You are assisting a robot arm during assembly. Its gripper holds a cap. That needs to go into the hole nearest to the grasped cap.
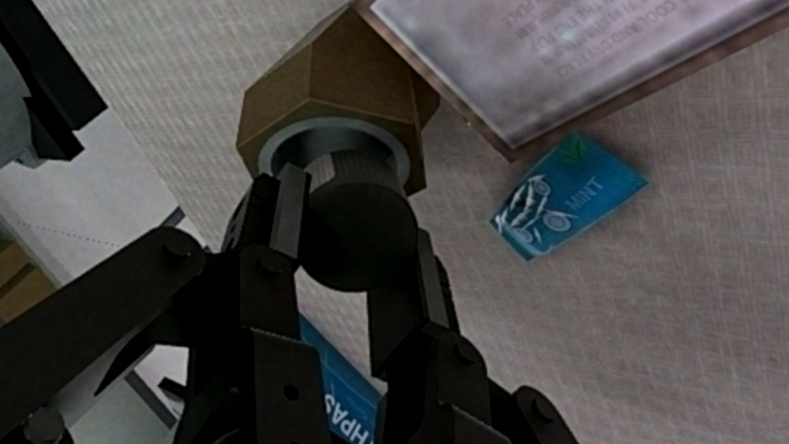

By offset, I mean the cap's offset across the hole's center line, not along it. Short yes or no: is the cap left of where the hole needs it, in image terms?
No
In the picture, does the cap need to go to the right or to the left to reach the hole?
It needs to go to the left.
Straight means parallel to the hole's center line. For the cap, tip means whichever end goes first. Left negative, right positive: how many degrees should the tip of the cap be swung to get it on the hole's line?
5°
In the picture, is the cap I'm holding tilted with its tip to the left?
Yes
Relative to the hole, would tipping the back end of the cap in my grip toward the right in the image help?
No
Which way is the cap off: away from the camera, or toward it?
away
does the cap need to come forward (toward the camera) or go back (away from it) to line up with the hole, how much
forward, 4 mm
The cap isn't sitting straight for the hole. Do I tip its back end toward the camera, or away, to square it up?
Away
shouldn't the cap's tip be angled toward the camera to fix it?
yes
